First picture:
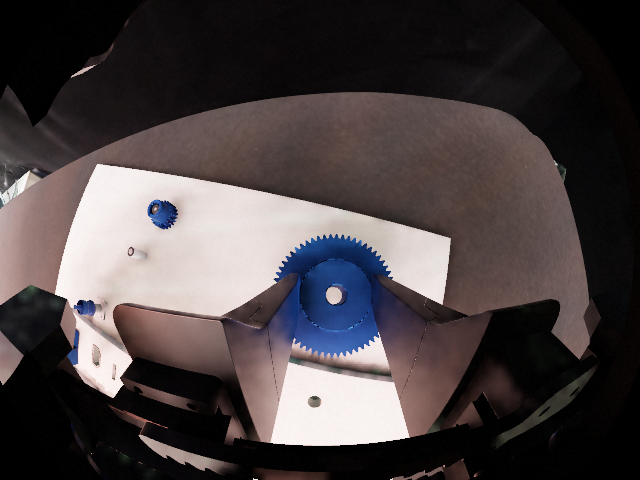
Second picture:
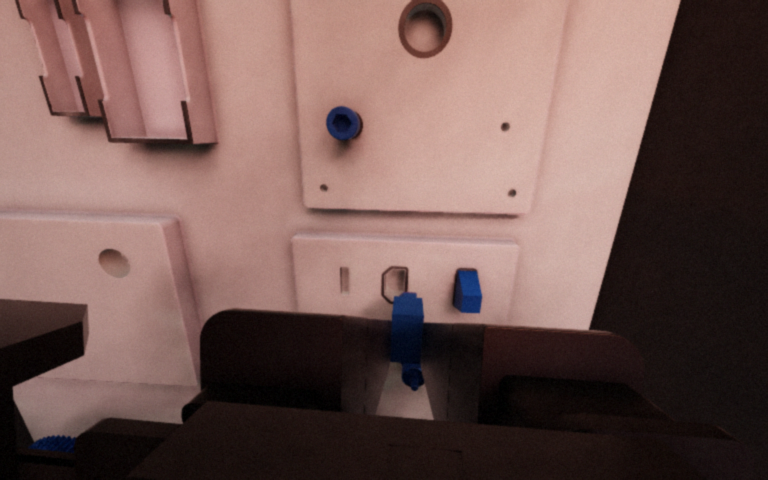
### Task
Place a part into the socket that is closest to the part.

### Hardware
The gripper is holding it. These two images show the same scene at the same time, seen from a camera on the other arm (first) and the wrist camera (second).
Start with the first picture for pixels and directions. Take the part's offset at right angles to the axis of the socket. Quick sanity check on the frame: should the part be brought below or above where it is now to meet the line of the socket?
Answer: Below
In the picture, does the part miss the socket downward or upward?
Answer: It misses upward in the picture.
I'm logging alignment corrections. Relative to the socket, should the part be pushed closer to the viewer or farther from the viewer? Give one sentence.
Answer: It should be pushed closer to the viewer.
